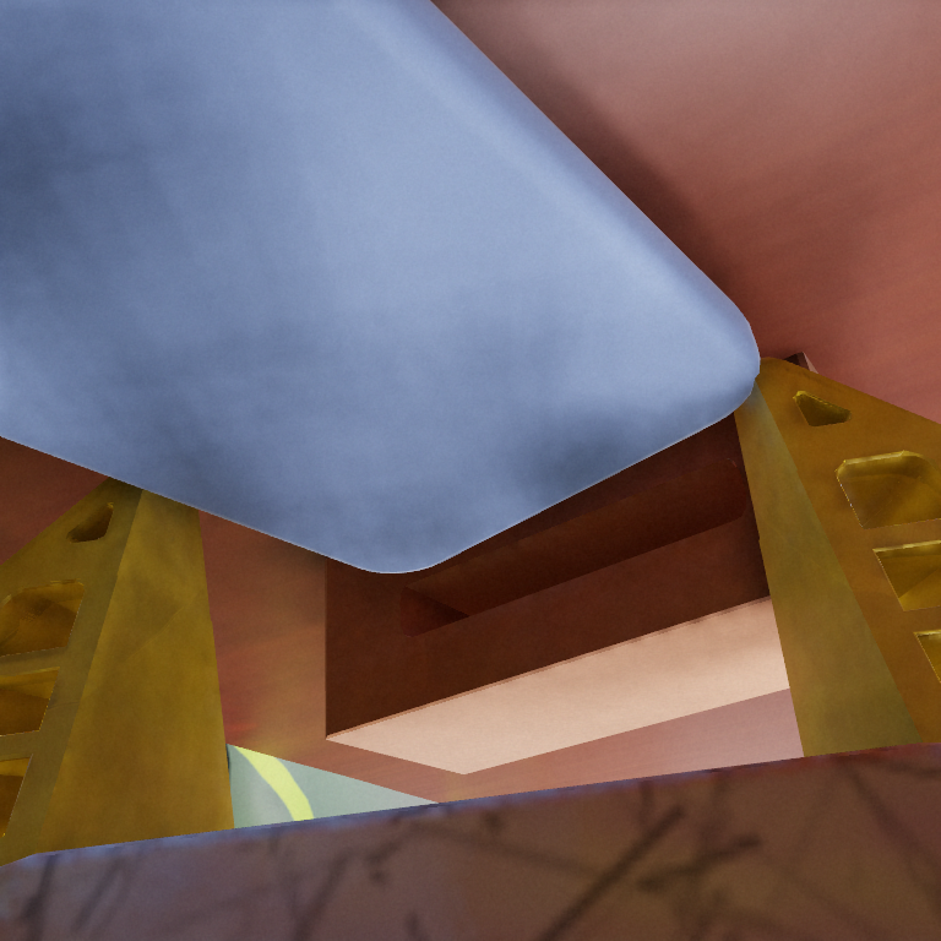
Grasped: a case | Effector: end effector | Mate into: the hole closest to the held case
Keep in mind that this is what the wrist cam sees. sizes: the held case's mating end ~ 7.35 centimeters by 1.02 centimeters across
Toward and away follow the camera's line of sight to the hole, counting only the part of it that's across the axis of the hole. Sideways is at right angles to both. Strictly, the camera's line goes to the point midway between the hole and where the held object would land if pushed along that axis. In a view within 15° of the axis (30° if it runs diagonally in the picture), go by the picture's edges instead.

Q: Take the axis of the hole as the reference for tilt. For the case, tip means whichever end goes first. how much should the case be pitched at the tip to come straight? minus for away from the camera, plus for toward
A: -3°
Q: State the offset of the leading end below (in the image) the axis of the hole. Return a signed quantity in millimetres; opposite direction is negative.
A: -12.4
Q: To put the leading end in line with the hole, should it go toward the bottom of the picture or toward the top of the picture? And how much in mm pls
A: 12.4 mm down
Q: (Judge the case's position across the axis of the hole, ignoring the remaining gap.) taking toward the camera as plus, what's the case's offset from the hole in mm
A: +14.4 mm
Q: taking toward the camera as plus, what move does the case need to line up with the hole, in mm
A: -14.4 mm
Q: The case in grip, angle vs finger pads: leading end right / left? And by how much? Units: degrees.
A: 32° right
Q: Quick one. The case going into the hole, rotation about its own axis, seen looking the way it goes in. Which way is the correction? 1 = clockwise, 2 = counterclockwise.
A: 1
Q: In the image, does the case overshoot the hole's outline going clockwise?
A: No.
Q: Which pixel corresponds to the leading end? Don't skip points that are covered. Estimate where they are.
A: (565, 475)
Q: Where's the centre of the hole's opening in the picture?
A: (554, 555)
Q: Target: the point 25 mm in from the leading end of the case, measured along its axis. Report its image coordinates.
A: (459, 413)
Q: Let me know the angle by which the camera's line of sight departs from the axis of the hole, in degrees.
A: 37
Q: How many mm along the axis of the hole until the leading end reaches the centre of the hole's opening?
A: 28.0 mm
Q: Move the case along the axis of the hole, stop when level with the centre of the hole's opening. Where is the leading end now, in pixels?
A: (646, 535)
